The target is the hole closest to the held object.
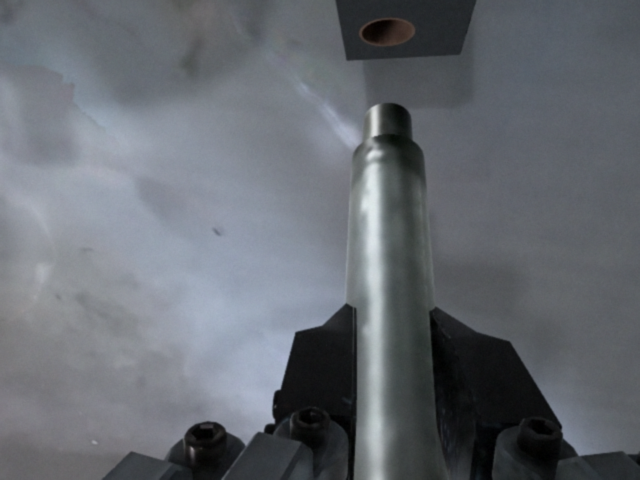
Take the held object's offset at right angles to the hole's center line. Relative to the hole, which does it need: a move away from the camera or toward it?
away
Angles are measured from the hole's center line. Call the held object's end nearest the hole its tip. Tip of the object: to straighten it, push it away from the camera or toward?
Toward
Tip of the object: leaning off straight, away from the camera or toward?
Away
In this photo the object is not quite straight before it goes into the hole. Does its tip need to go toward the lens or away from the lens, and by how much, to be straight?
Toward the lens, 31°
